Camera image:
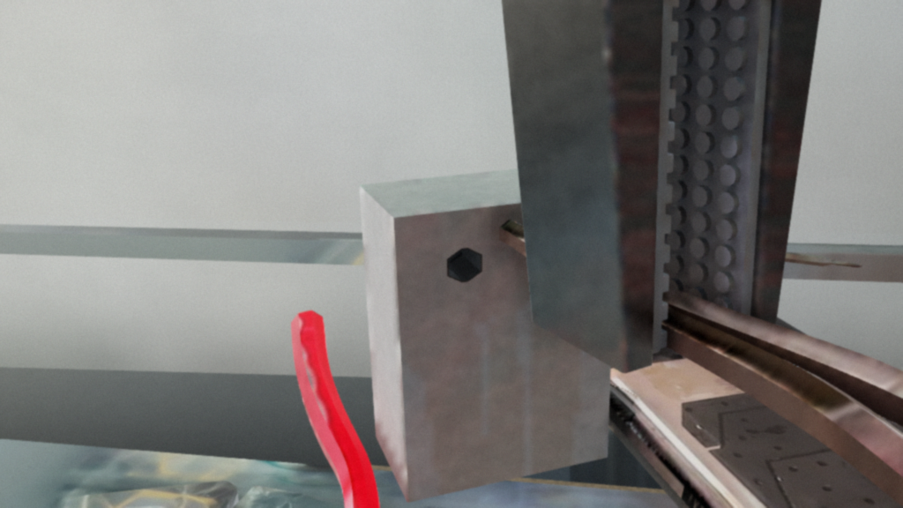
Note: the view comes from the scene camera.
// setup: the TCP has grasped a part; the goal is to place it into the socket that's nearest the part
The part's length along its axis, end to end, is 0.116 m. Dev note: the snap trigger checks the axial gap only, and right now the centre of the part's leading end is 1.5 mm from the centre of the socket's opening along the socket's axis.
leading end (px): [509, 232]
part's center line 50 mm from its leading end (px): [677, 317]
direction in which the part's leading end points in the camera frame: [-0.43, -0.28, 0.86]
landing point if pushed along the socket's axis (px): [506, 230]
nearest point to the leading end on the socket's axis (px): [467, 267]

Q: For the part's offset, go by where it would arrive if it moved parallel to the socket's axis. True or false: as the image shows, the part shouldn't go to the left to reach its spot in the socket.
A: False

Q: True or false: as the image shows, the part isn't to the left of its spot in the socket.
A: True

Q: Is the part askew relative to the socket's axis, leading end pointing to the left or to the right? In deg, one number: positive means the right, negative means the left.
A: -7

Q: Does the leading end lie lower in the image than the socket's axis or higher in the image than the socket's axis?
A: higher

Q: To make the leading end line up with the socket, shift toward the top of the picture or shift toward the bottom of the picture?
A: down
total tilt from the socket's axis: 7 deg
